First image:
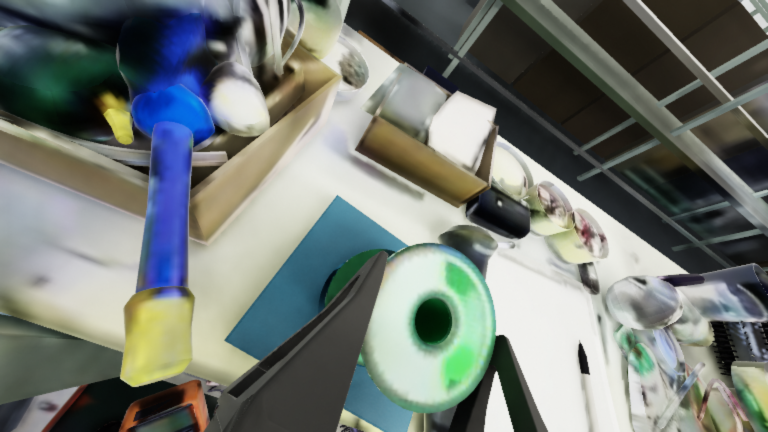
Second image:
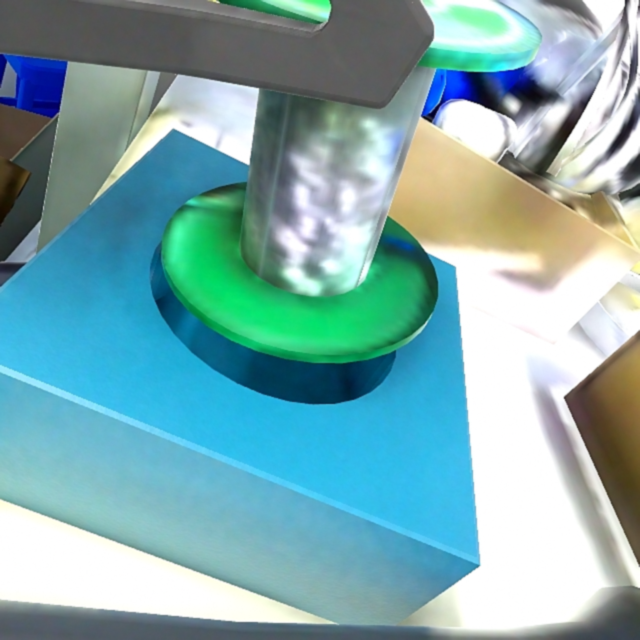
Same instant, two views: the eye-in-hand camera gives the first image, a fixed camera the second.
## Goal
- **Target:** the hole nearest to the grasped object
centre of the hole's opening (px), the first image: (370, 307)
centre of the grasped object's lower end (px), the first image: (379, 304)
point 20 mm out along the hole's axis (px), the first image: (381, 304)
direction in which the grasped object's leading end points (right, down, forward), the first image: [-0.38, 0.20, 0.90]
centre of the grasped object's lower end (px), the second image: (303, 261)
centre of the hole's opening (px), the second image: (282, 297)
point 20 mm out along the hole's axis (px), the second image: (307, 249)
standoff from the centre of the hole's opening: 16 mm
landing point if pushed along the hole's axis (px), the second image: (283, 299)
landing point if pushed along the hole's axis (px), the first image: (371, 306)
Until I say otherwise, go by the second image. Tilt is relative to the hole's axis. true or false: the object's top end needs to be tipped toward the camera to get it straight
false
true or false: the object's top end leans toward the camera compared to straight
true
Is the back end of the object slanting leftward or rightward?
It slants leftward.
